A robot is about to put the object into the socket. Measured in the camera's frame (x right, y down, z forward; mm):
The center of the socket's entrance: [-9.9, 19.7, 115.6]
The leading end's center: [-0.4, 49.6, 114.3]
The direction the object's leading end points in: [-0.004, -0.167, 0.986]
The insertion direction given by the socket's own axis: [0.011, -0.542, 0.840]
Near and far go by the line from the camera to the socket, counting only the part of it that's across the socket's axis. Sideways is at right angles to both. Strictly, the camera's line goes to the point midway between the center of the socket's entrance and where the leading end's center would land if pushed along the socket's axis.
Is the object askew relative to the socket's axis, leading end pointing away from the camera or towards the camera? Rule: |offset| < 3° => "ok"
Away
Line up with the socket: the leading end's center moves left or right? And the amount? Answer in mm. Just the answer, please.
Left, 11 mm
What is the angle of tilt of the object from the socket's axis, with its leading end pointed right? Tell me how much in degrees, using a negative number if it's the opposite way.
0.7
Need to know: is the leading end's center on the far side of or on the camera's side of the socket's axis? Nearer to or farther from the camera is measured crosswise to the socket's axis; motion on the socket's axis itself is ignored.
Far side
